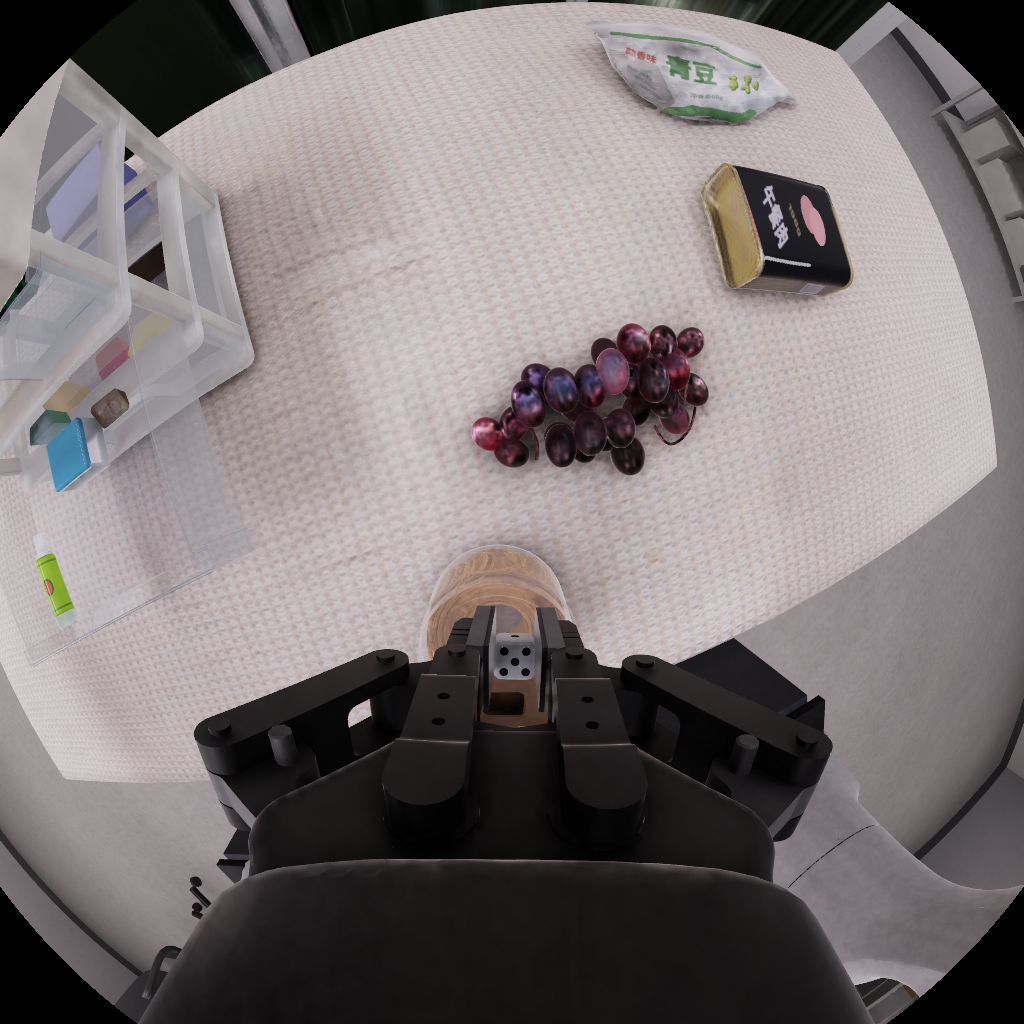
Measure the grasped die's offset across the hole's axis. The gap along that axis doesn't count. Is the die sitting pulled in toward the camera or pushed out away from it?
Pushed out away from the camera, 4 mm.

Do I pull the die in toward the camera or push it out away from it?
Pull it in toward the camera, 4 mm.

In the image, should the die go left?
Yes

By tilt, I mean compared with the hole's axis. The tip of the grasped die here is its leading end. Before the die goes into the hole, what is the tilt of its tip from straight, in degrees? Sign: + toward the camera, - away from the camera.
+10°
